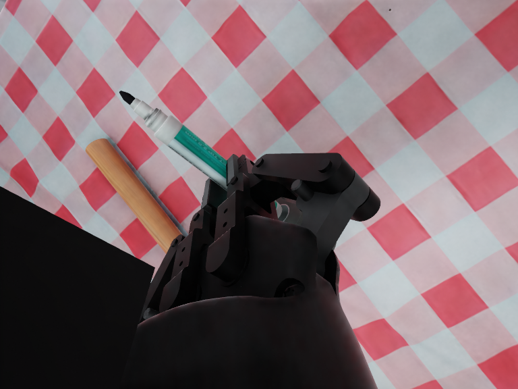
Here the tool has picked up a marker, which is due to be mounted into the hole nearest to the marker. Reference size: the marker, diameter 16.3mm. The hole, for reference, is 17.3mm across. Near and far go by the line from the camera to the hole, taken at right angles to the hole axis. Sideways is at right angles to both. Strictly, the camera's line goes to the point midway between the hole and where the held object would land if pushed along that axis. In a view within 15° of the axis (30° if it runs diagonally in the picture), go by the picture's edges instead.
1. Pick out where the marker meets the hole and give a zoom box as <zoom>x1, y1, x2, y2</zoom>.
<zoom>220, 180, 320, 280</zoom>
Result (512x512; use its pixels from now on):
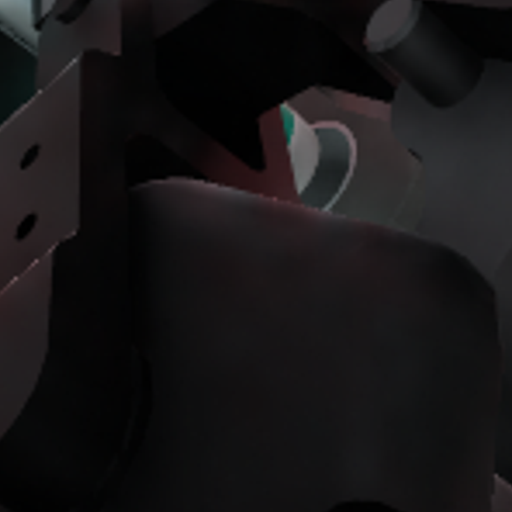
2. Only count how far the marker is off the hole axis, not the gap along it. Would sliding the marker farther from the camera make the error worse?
Yes
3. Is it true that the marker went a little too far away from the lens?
Yes
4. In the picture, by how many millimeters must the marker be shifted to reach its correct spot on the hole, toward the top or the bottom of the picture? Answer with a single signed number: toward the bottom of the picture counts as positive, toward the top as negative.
-1.5 mm
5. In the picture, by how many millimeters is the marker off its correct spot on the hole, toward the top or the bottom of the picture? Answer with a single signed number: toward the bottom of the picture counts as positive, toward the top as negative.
+1.5 mm
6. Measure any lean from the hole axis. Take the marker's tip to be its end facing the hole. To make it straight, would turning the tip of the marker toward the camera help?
No
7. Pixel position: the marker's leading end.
[284, 174]
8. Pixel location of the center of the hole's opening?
[303, 176]
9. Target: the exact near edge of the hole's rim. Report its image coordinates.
[332, 199]
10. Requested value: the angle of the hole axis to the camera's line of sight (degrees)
54
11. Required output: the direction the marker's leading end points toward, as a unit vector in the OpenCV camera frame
[0.70, 0.56, 0.45]
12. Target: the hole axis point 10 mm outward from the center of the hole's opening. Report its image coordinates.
[260, 140]
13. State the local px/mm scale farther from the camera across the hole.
4.1
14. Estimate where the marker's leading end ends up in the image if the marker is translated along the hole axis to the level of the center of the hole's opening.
[291, 180]
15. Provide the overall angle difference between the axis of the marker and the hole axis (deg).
4
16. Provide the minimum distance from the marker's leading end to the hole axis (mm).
2.4
